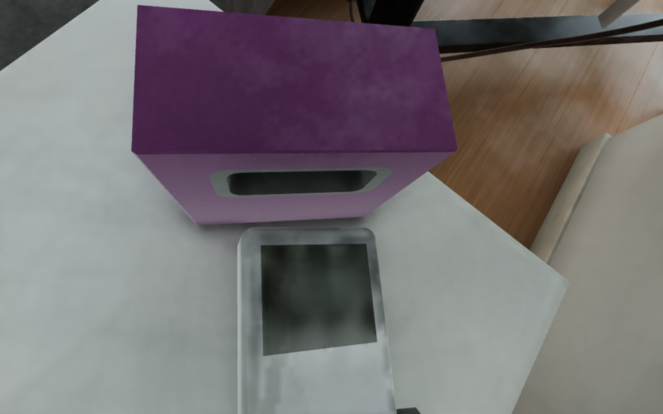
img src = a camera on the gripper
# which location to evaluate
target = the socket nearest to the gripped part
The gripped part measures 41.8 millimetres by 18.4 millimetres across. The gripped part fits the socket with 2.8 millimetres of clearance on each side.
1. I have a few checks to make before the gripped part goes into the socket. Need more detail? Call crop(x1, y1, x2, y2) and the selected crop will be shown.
crop(130, 34, 510, 414)
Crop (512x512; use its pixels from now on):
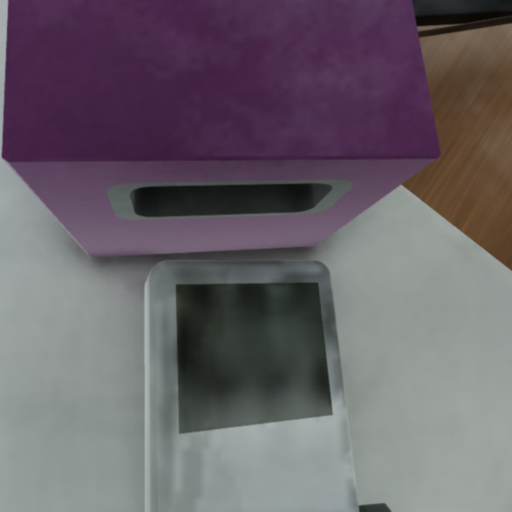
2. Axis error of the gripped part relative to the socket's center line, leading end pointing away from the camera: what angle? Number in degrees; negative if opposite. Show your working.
If it were straight, the gripped part would be seen about 81° from end-on
It's seen about 77° from end-on
Its tail end leans 81 - 77 = 4° nearer to the camera, so its leading end points further from the camera
Answer: 4
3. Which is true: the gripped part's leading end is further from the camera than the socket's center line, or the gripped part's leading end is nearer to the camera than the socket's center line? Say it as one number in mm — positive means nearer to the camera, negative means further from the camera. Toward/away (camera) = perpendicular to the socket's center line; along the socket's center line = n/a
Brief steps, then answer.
Leading end at [237, 265], socket at [231, 201]
Gap along the axis ≈ 16.6 mm
Pushed straight in, it lands at [232, 198]
Its miss has a component of 2.3 px nearer to the camera
Scale that way ≈ 1.23 px/mm
Offset = 2.3 / 1.23 = 1.9 mm
Answer: 1.9
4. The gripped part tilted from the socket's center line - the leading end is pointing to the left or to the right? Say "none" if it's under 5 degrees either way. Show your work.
Leading end at [237, 265]
30 mm back along its center line: [246, 400]
If it were straight, that would be at [248, 399]
The difference has a component of 2.2 px to the left
At about 4.59 px/mm, that's 2.2 / 4.59 = 0.5 mm
Its tail end leans asin(0.5 / 30) = 1° that way, so its leading end points to the right
Answer: none
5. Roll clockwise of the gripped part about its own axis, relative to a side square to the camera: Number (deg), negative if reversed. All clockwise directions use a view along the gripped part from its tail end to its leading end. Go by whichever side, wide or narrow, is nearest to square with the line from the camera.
16
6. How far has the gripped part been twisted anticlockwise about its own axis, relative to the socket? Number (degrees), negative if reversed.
-8
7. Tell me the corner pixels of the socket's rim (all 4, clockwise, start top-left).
[127, 186], [338, 182], [309, 211], [135, 217]
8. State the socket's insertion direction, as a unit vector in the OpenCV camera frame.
[-0.09, -0.97, 0.23]
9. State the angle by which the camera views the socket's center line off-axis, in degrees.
73
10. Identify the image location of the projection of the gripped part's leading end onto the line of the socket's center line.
[236, 267]
